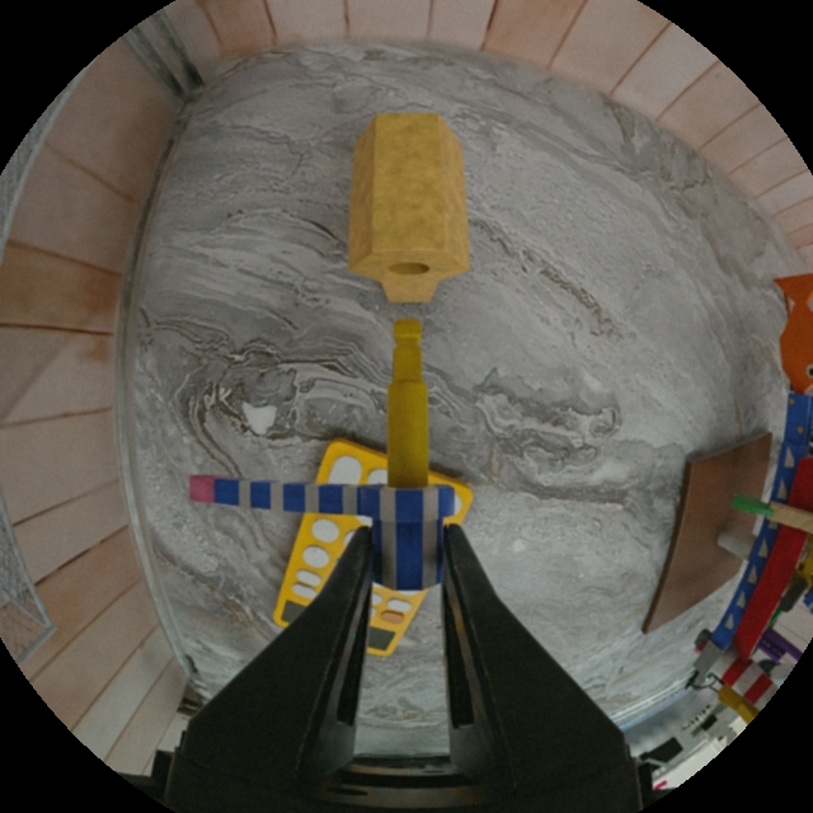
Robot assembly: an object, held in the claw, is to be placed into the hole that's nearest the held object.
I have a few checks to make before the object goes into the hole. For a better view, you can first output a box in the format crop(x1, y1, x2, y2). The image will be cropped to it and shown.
crop(240, 190, 490, 440)
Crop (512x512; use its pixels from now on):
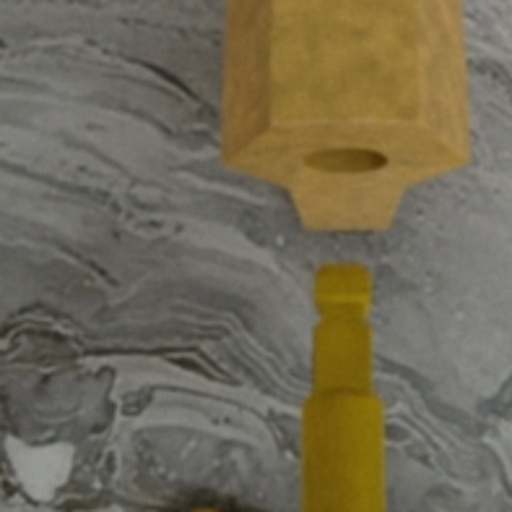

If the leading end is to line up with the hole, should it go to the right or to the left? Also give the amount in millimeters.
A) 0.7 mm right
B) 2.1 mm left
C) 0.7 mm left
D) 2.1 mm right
A

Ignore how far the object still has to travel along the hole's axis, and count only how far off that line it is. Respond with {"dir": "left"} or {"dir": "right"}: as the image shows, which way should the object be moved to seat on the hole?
{"dir": "right"}

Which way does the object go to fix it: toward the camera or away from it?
Away from the camera, 10.1 mm.

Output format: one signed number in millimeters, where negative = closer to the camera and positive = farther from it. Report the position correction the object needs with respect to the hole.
10.1

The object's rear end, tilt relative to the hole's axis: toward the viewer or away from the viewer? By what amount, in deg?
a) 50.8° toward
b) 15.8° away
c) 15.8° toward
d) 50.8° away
c

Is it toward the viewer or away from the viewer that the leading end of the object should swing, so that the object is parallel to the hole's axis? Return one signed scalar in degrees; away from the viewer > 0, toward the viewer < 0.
-15.8
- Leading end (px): (342, 270)
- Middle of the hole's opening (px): (345, 161)
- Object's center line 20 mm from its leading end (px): (342, 396)
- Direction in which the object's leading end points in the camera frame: [0.00, -0.99, 0.16]
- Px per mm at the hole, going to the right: 5.8
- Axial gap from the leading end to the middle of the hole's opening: 21.1 mm
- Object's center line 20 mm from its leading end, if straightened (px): (343, 400)
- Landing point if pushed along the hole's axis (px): (341, 142)
